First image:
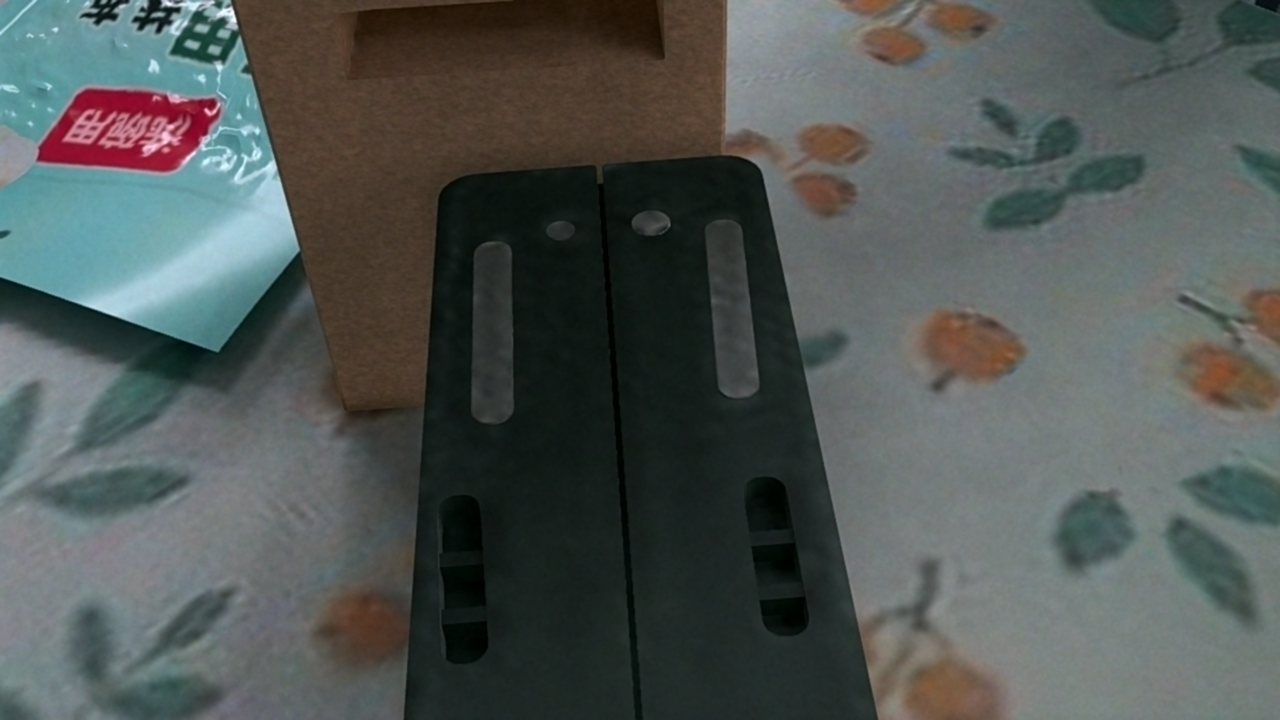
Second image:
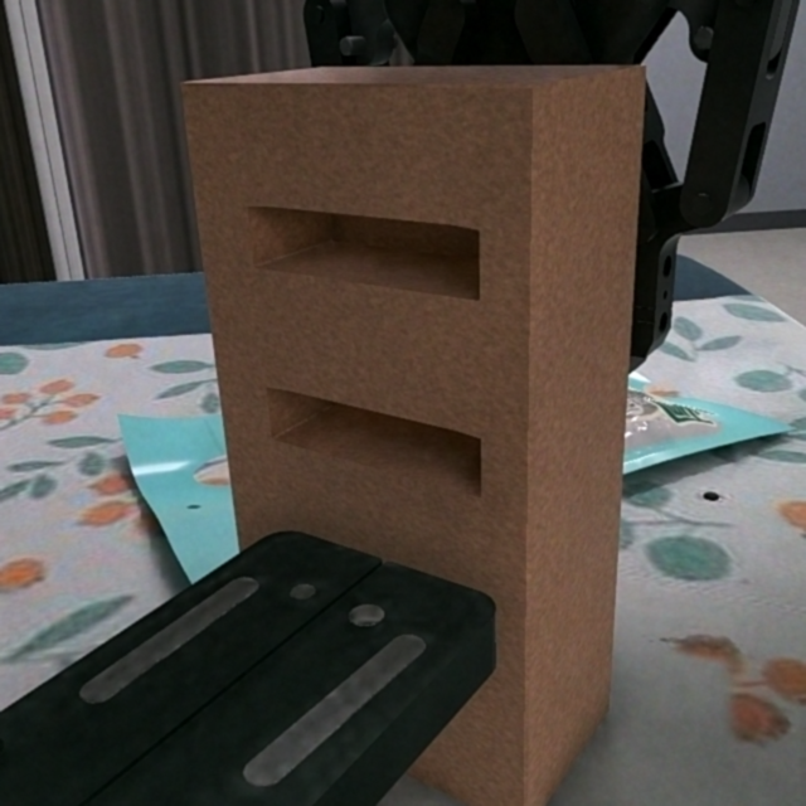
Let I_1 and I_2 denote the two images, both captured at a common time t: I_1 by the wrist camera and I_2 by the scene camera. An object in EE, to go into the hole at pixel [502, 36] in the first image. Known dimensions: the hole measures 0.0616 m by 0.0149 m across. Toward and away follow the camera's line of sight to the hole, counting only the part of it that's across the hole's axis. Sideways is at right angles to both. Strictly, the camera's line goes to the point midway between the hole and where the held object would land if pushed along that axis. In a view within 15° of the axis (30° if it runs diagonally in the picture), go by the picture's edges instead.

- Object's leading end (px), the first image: (601, 192)
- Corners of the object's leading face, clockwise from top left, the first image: (454, 175), (743, 153), (742, 209), (463, 230)
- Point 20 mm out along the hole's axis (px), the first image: (501, 96)
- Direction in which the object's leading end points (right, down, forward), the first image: [-0.07, -0.71, 0.70]
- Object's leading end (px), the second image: (387, 585)
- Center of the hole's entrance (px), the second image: (367, 438)
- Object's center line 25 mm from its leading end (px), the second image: (315, 646)
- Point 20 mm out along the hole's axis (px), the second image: (312, 471)
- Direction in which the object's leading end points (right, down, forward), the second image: [0.57, -0.34, 0.75]
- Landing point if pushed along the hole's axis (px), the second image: (429, 550)
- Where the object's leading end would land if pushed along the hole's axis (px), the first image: (597, 140)
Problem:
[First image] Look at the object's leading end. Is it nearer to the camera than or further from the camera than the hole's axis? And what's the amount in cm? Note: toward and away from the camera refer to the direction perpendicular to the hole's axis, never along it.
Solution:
Further, 2.4 cm
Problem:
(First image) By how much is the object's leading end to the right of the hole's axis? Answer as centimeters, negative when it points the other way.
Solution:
1.8
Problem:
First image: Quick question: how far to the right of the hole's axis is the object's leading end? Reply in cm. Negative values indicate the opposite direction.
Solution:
1.8
